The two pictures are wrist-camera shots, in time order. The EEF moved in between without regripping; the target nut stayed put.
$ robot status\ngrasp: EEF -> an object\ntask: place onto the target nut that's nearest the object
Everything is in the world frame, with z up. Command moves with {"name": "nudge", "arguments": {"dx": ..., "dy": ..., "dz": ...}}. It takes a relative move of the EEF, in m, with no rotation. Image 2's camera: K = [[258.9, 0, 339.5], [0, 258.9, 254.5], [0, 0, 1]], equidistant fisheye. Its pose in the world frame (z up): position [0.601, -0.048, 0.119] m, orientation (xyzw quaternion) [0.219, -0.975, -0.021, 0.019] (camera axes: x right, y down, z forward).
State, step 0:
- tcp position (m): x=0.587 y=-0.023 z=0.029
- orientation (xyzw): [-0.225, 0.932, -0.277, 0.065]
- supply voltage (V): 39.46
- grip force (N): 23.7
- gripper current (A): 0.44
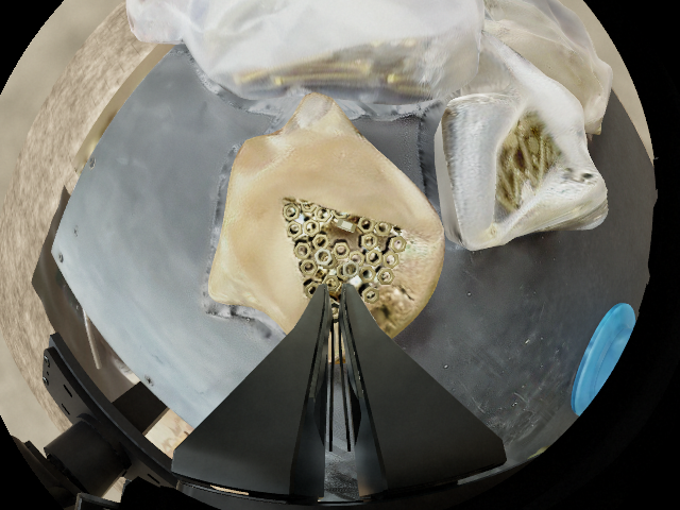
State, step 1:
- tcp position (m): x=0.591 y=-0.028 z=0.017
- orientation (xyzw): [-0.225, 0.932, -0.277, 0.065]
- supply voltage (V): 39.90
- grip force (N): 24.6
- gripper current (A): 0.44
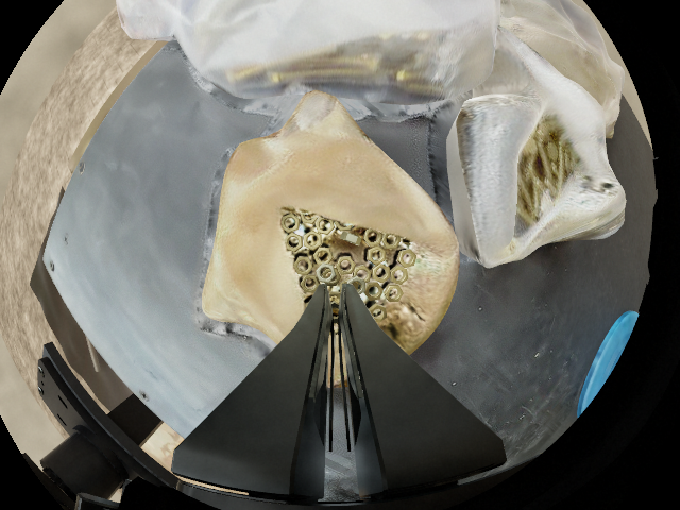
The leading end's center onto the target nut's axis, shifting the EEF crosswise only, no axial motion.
{"name": "nudge", "arguments": {"dx": 0.001, "dy": -0.002, "dz": 0.000}}
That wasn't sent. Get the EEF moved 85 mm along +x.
{"name": "nudge", "arguments": {"dx": 0.085, "dy": 0.000, "dz": 0.000}}
